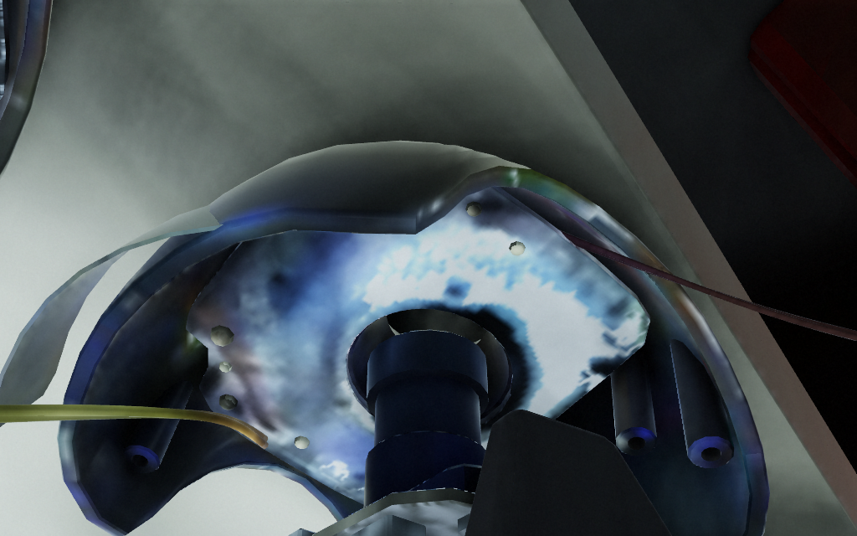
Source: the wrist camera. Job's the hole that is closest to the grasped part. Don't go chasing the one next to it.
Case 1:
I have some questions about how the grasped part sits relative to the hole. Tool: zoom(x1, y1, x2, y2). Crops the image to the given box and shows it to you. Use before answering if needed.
zoom(140, 26, 650, 536)
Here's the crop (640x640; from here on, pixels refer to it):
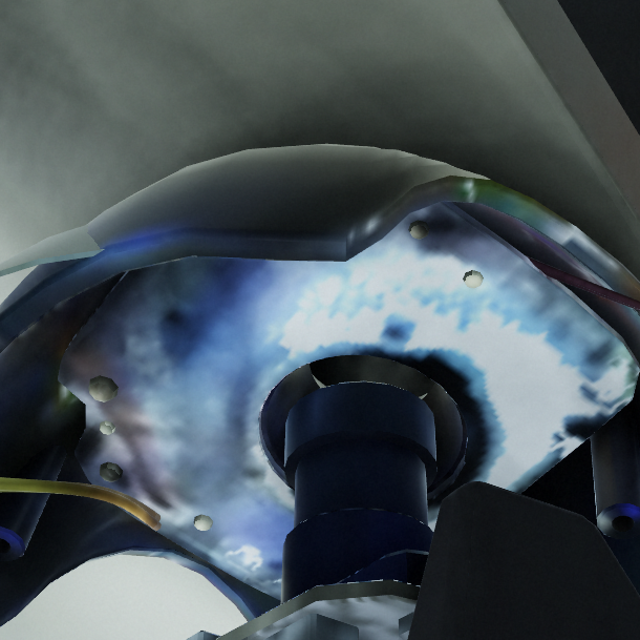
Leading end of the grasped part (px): (360, 420)
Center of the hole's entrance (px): (362, 438)
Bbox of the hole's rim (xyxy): [258, 356, 466, 513]
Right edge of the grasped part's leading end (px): (434, 423)
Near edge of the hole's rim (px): (374, 357)
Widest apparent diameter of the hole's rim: 208 px
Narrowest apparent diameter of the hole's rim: 155 px
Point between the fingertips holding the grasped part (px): (333, 614)
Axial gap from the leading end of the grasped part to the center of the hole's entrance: 3.3 mm
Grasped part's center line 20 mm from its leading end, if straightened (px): (339, 558)
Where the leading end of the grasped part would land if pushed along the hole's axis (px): (363, 401)
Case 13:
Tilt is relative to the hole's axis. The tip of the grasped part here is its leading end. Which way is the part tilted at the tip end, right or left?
Left
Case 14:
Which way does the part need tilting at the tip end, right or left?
Right
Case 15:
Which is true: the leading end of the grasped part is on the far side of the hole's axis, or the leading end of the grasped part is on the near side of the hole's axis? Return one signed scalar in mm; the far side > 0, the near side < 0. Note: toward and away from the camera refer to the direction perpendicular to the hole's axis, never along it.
-5.6
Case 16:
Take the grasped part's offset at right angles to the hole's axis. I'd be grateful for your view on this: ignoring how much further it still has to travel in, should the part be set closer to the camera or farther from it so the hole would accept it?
farther
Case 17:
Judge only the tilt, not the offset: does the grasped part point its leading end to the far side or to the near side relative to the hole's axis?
Near side
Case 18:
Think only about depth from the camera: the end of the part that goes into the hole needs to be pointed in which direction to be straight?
Away from the camera
